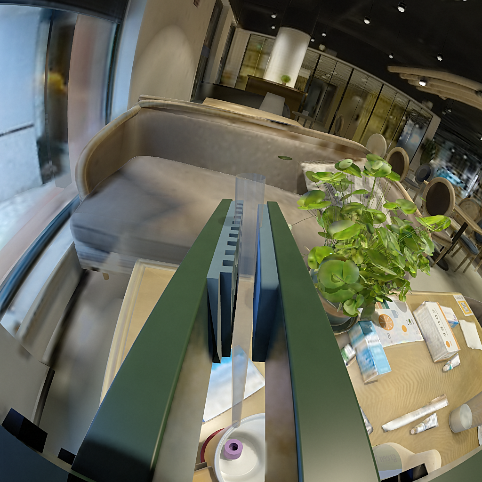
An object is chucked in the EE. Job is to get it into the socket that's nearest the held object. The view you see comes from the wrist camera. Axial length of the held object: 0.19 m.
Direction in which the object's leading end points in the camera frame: [-0.03, 0.86, 0.51]
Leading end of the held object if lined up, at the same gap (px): [235, 428]
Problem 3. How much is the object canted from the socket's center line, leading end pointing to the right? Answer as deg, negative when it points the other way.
+1
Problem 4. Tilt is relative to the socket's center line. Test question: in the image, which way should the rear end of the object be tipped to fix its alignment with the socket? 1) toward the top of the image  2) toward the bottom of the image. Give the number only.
1
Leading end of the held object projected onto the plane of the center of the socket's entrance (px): [233, 443]
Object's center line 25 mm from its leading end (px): [236, 416]
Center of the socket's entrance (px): [233, 446]
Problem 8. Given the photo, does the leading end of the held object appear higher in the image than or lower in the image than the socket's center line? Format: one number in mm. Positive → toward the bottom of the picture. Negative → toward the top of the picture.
-3.7
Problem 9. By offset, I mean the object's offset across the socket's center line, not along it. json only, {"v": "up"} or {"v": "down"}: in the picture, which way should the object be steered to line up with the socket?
{"v": "down"}
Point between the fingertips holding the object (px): [247, 233]
